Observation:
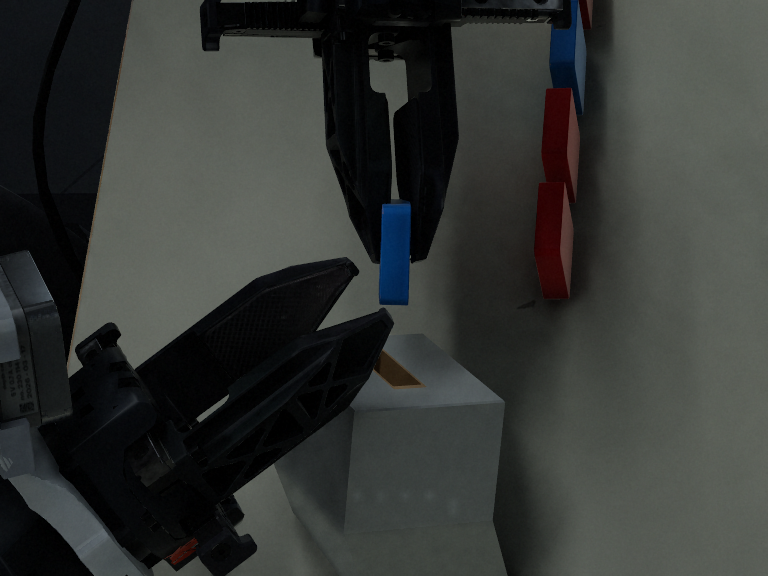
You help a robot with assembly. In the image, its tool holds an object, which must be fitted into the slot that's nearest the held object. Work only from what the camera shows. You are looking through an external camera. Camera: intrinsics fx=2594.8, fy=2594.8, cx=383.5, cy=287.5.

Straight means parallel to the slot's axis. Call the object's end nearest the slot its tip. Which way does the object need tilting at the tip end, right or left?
Left
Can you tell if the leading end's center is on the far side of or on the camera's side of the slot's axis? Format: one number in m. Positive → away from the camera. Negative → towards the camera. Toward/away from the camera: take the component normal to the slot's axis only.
0.002
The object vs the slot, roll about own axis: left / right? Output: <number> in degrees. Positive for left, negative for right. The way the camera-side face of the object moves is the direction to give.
23
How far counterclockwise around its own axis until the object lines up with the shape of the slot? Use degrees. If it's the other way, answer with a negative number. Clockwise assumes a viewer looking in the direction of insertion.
23
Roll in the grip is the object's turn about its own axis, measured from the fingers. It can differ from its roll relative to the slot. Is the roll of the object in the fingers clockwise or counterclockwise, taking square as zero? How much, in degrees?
14° clockwise
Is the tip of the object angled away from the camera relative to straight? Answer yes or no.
no
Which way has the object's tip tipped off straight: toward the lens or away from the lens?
Toward the lens, by 12°.
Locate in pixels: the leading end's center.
(393, 300)
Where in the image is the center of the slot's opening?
(387, 367)
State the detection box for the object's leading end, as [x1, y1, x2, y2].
[378, 294, 408, 306]
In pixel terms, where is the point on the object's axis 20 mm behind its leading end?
(395, 239)
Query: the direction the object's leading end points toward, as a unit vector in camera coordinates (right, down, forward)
[-0.03, 0.99, 0.11]
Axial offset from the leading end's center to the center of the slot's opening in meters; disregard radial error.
0.023 m
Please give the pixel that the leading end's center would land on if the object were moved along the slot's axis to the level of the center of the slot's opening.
(387, 365)
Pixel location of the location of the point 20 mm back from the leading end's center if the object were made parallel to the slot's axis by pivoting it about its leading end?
(398, 241)
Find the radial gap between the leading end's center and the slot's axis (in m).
0.002
